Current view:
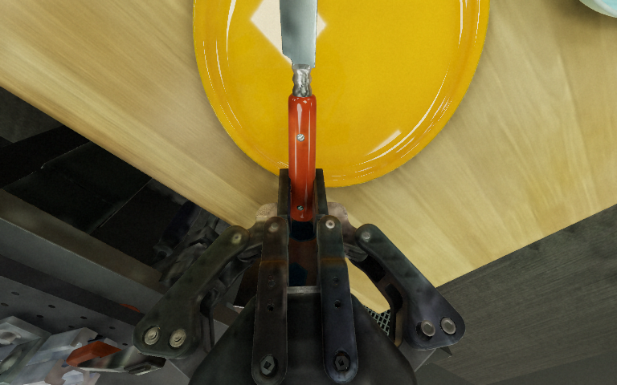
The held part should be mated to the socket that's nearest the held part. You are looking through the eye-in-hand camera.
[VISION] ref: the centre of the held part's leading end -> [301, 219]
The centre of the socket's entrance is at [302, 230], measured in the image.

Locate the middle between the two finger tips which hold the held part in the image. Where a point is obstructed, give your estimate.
[301, 177]
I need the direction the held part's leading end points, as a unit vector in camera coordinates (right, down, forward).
[-0.02, 0.78, 0.62]
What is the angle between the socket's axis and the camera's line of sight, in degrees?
32 degrees
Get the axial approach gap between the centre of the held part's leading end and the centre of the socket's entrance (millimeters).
2.6 mm
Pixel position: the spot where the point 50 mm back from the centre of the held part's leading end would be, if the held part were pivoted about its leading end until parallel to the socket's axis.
[300, 168]
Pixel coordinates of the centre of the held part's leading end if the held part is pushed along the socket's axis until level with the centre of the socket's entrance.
[301, 221]
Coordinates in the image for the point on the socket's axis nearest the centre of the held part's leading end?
[302, 228]
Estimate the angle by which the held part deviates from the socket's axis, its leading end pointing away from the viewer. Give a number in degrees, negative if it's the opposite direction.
-10
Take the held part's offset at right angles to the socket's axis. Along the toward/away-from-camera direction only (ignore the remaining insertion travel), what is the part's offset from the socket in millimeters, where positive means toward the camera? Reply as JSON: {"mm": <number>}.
{"mm": -7.7}
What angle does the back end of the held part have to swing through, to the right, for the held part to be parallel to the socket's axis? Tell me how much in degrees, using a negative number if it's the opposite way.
-1
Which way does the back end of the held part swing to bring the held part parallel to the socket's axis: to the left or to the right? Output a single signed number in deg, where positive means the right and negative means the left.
-1
